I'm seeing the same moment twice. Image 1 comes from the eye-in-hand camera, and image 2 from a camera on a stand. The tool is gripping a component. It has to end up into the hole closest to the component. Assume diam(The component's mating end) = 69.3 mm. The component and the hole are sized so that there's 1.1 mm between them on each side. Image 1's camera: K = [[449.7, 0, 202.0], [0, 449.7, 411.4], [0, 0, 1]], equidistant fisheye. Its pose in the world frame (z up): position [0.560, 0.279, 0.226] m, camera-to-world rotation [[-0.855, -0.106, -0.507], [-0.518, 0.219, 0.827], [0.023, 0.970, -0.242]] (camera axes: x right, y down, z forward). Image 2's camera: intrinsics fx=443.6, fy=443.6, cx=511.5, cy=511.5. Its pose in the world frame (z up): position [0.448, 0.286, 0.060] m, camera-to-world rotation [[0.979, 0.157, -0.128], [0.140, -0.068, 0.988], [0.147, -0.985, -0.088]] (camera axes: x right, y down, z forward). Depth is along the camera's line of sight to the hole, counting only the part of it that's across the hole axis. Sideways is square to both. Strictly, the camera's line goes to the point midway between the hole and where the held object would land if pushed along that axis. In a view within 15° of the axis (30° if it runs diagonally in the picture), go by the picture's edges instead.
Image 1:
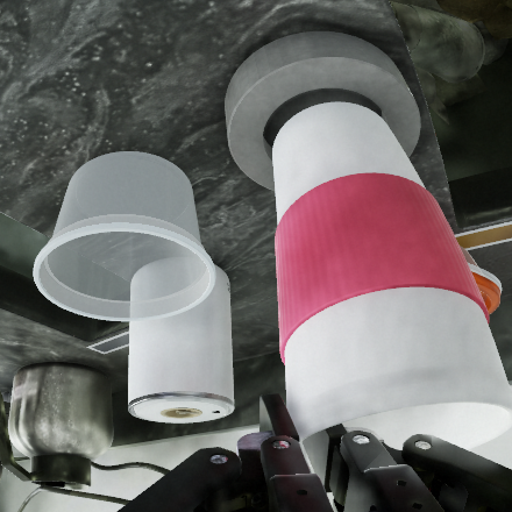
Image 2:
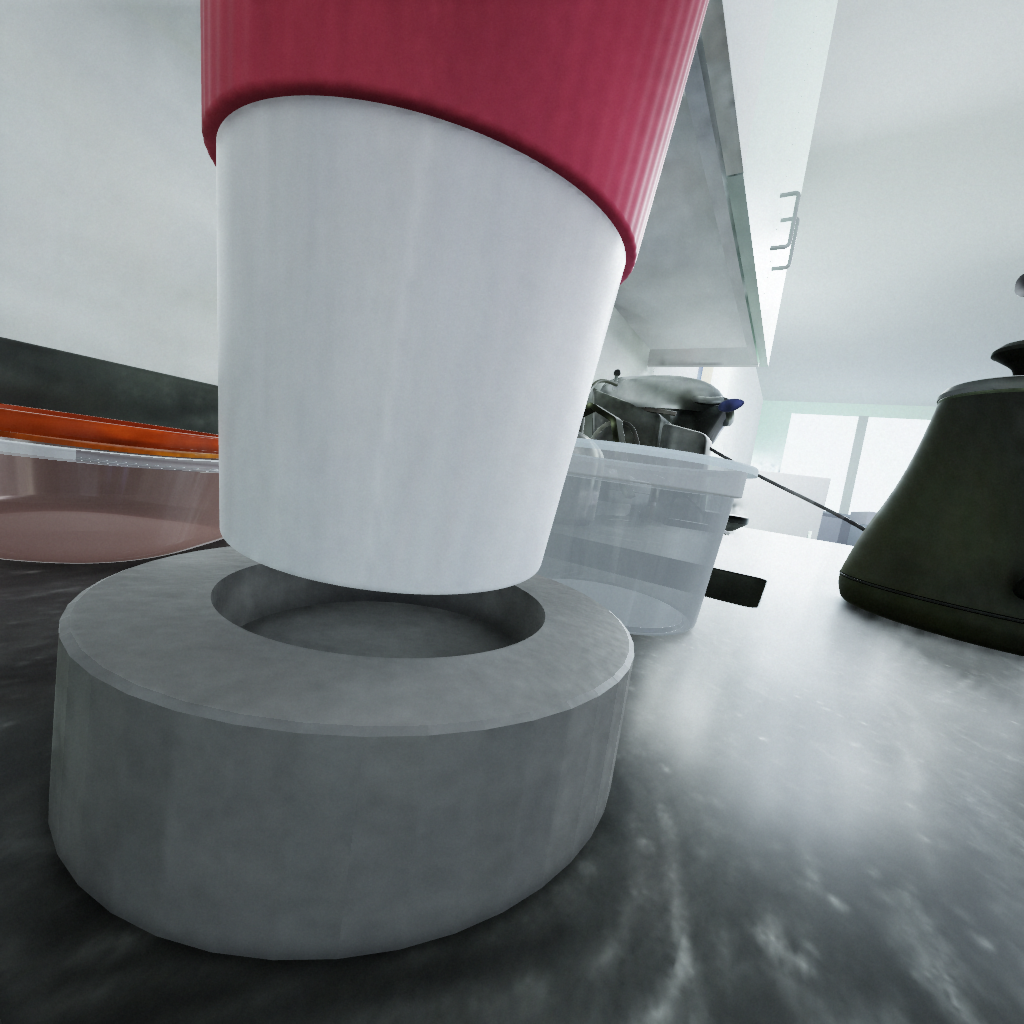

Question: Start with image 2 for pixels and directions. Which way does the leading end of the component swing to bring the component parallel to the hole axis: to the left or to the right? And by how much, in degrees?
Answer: Right, 1 degree
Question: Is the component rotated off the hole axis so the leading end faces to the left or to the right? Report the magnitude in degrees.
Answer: Left, 1 degree
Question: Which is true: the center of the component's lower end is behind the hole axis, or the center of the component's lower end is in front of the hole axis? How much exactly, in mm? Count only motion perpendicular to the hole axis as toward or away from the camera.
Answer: In front, 1.3 mm
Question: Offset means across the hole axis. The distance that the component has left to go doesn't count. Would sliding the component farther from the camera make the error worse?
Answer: No
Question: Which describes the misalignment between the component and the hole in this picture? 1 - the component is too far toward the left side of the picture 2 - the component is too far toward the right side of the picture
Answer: 1
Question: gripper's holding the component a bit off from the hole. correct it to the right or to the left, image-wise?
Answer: to the right
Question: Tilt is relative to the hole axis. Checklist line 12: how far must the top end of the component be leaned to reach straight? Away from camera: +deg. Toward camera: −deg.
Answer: 5°
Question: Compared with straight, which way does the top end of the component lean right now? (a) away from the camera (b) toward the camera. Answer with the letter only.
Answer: b
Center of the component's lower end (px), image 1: (333, 151)
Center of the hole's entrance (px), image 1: (326, 137)
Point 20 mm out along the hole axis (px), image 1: (333, 161)
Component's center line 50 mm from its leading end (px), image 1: (354, 215)
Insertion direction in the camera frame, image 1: [-0.02, -0.97, 0.24]
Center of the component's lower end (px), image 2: (395, 537)
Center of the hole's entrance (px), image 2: (394, 591)
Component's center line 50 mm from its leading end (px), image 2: (428, 308)
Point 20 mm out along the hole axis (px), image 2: (405, 507)
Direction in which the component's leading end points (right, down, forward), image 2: [-0.18, 0.97, 0.17]
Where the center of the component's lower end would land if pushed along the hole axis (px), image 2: (388, 592)
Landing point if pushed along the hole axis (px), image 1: (329, 136)
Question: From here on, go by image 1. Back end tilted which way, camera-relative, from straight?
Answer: Toward the camera.
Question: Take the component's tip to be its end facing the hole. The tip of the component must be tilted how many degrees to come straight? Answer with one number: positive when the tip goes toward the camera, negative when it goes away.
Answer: +5°
